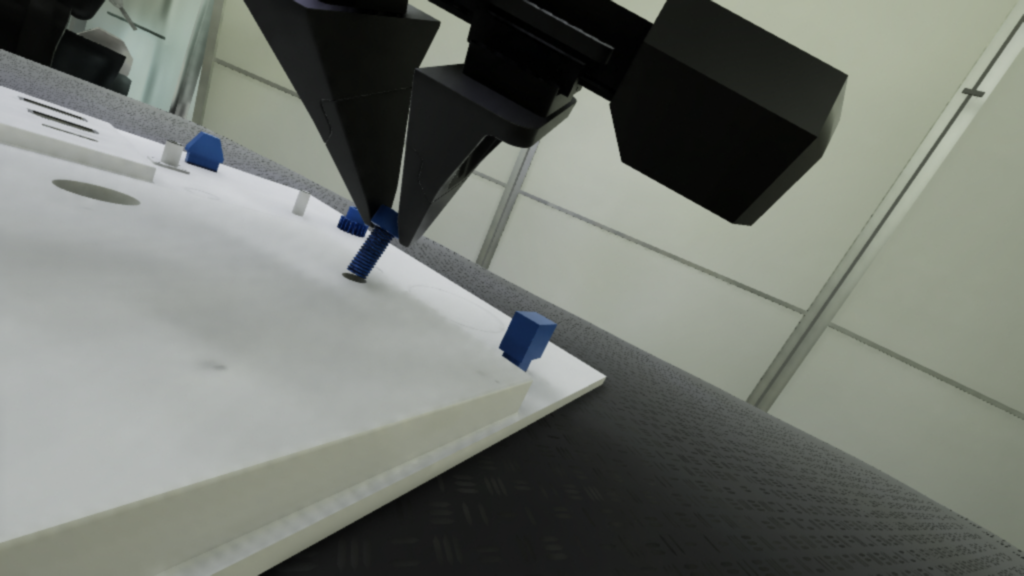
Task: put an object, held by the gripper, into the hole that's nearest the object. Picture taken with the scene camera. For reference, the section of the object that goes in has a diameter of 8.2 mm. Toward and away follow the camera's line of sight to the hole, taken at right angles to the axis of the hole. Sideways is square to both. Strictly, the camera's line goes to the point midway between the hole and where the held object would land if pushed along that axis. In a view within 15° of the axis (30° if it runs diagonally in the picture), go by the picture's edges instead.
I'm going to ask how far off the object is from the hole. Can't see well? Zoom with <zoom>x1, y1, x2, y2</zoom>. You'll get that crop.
<zoom>300, 180, 410, 290</zoom>
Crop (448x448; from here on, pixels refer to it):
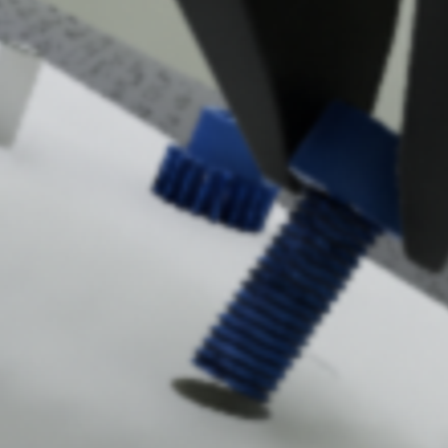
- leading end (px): (228, 381)
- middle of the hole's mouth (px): (222, 398)
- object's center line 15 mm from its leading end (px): (318, 249)
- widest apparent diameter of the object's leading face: 94 px
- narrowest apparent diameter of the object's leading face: 8 px
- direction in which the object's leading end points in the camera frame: [-0.52, 0.85, -0.11]
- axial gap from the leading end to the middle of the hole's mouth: 1.7 mm
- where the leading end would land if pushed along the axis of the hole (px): (222, 397)
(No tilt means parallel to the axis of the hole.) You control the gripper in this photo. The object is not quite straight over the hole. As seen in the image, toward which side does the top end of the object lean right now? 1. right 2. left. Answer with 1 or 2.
1
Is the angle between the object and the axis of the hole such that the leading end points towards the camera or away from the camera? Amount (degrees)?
towards, 10°
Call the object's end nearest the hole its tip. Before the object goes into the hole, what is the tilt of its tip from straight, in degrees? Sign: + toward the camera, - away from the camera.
+10°
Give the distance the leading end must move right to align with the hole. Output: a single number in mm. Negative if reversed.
+0.1
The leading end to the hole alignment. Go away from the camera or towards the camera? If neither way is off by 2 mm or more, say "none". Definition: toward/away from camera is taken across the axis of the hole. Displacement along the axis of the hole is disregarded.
none
